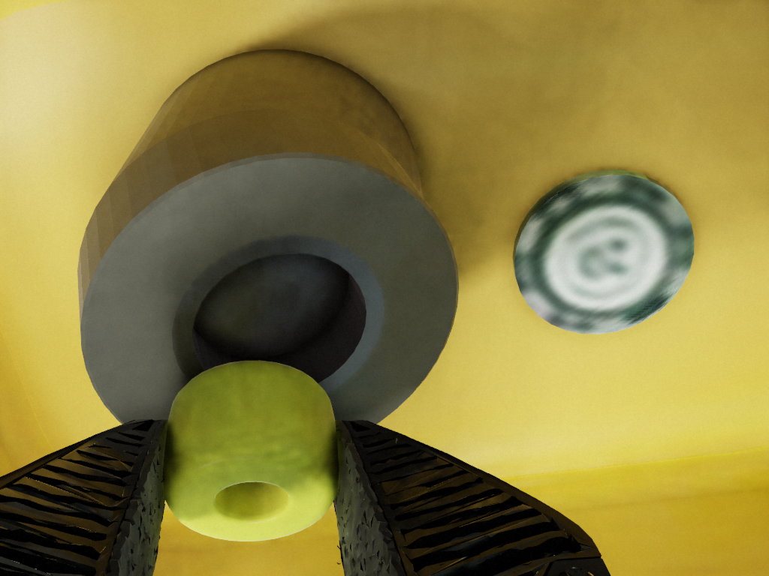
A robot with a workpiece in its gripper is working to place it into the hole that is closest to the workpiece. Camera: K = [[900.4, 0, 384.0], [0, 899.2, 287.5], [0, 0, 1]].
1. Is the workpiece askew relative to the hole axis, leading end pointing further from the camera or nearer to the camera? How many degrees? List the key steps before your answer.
Leading end at [252, 405]
10 mm back along its center line: [252, 454]
If it were straight, that would be at [263, 445]
The difference has a component of 6.7 px further from the camera
At about 4.36 px/mm, that's 6.7 / 4.36 = 1.5 mm
Its rear end leans asin(1.5 / 10) = 9° that way, so its leading end points nearer to the camera
Answer: nearer, 9°
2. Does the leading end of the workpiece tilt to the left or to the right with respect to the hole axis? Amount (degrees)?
right, 13°
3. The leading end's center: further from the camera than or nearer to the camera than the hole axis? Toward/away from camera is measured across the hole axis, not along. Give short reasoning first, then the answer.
Leading end at [252, 405], hole at [281, 328]
Gap along the axis ≈ 5.6 mm
Pushed straight in, it lands at [246, 384]
Its miss has a component of 43.5 px further from the camera
Scale that way ≈ 4.43 px/mm
Offset = 43.5 / 4.43 = 9.8 mm
Answer: further
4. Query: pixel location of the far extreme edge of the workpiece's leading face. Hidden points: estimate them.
[270, 448]
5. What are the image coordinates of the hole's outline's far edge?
[300, 391]
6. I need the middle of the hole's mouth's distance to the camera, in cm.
15.6 cm
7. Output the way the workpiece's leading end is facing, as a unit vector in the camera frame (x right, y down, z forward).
[-0.10, -0.71, 0.69]
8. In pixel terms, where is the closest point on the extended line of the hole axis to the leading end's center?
[288, 347]
